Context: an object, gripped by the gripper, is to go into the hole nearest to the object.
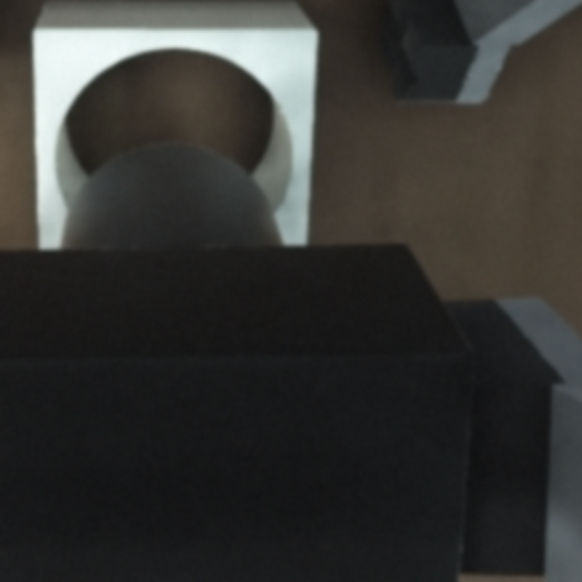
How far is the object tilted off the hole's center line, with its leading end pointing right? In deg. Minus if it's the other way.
0

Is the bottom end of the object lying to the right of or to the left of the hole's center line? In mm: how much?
left, 1.9 mm

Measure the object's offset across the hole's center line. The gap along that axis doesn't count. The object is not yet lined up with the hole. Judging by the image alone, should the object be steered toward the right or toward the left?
Toward the right

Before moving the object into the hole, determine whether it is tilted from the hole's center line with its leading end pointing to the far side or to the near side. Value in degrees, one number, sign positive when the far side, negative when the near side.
1

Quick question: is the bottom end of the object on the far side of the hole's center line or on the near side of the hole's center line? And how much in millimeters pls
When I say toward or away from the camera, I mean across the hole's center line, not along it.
far side, 11.0 mm

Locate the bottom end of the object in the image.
[170, 243]

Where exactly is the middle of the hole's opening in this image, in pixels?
[174, 161]

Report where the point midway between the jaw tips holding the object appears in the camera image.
[182, 358]

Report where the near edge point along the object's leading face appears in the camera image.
[161, 142]

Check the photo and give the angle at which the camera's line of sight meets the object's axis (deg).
30 degrees

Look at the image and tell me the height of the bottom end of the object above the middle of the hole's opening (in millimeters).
7.6 mm

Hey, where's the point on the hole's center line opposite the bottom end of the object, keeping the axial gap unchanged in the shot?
[176, 181]

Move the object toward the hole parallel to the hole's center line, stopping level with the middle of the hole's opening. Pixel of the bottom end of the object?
[168, 219]

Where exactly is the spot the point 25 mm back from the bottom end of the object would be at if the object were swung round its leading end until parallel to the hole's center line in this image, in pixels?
[177, 341]

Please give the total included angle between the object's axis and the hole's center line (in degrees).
1 degree
